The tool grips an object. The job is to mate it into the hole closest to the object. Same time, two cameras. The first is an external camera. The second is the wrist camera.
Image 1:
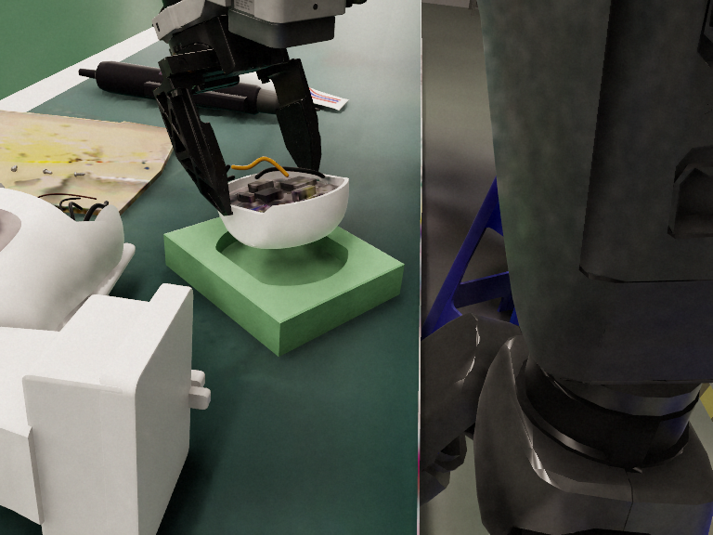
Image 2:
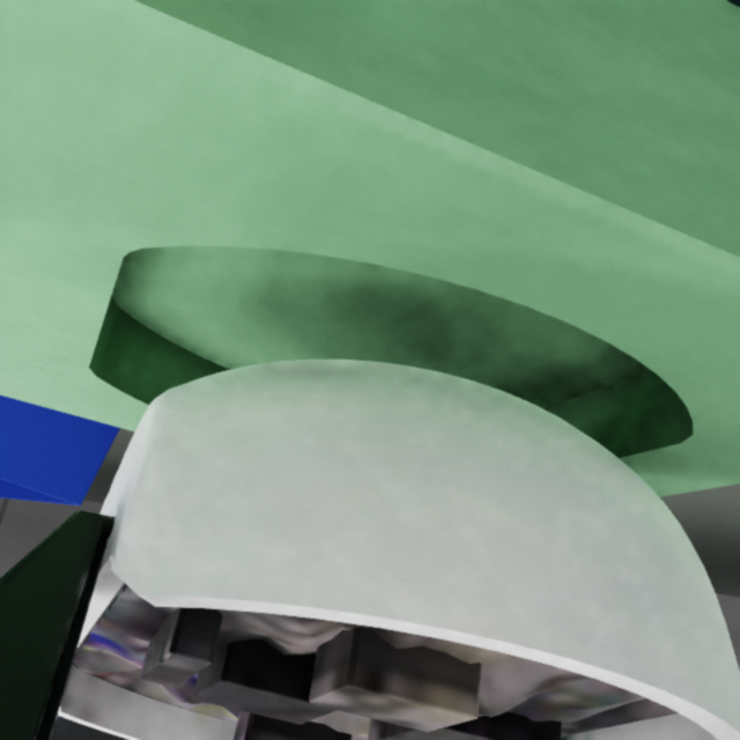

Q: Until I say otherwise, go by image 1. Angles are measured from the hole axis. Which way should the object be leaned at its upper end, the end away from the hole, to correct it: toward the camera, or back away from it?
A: Toward the camera
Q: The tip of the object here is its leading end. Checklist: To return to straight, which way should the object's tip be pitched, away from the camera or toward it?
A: The tip should be pitched 9° away from the camera.
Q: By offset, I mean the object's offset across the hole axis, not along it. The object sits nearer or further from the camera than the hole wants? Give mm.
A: Further, 4 mm.
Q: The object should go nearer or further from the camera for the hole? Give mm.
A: Nearer, 4 mm.
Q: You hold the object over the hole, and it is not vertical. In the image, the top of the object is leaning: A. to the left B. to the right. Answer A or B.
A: A
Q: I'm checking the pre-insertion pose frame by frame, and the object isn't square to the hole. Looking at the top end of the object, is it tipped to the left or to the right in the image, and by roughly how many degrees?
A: To the left, about 11°
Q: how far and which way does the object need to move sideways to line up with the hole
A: 3 mm left
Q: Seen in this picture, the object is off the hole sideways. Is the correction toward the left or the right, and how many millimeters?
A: Toward the left, 3 mm
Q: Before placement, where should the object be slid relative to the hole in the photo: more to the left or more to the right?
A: It should be slid more to the left.
